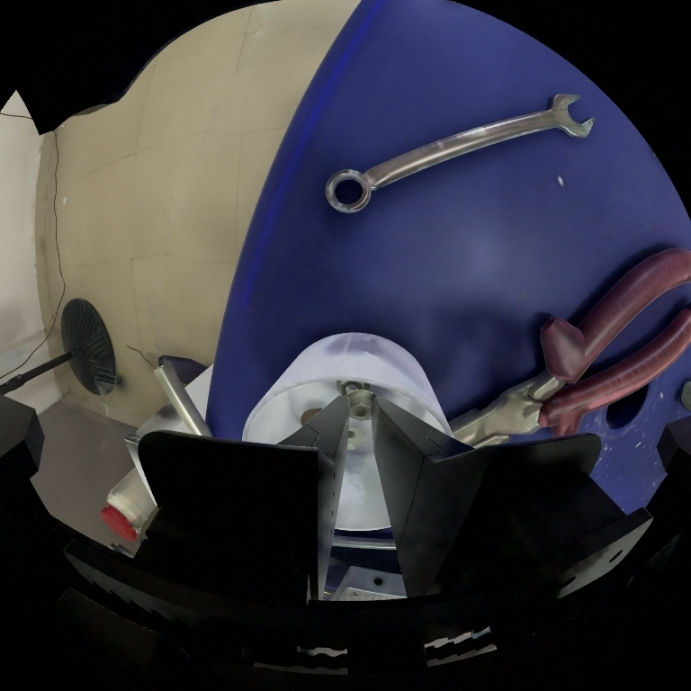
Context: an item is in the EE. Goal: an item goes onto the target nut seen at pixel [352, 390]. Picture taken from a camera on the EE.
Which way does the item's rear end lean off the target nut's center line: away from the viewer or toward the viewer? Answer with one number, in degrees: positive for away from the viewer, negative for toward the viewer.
+12
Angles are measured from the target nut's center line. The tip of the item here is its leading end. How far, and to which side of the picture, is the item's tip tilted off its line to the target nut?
7° to the left
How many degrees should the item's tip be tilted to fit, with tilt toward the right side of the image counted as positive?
7°
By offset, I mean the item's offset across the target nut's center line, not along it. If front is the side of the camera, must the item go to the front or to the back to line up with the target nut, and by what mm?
To the front, 2 mm.
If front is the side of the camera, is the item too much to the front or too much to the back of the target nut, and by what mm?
Too much to the back, 2 mm.
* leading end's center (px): (359, 402)
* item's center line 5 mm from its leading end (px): (360, 411)
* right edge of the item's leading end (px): (377, 403)
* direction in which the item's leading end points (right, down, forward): [0.00, -0.55, 0.84]
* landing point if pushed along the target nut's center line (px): (360, 396)
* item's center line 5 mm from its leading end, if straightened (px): (359, 409)
